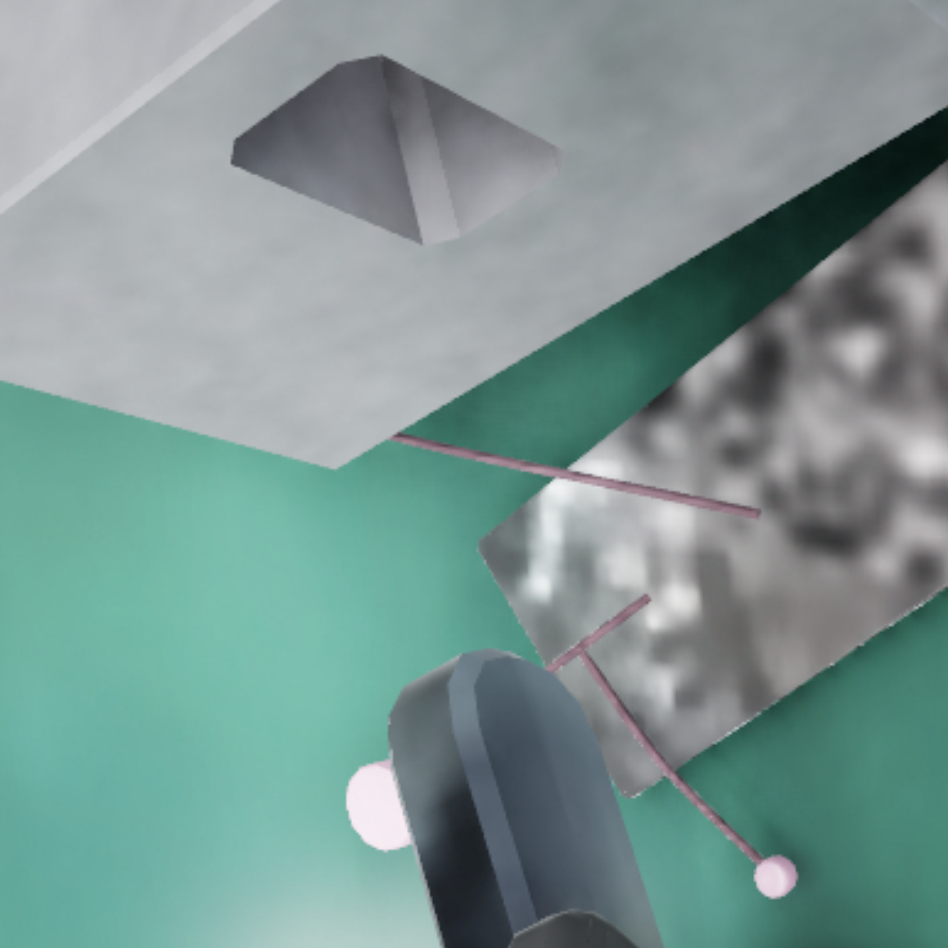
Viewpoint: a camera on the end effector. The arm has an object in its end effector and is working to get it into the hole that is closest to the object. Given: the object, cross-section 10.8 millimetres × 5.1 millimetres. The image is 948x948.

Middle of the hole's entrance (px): (404, 158)
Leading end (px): (470, 665)
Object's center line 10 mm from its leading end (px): (531, 867)
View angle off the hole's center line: 57 degrees
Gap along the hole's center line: 27 mm
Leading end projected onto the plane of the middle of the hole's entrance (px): (356, 167)

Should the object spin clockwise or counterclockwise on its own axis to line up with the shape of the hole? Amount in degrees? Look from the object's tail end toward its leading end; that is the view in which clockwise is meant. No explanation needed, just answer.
3 degrees counterclockwise

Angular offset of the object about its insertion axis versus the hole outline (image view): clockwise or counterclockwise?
clockwise

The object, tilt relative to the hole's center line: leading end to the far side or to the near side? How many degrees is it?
1 degree to the far side

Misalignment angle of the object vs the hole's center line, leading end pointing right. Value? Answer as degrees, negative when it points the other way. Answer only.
-4
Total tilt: 4 degrees
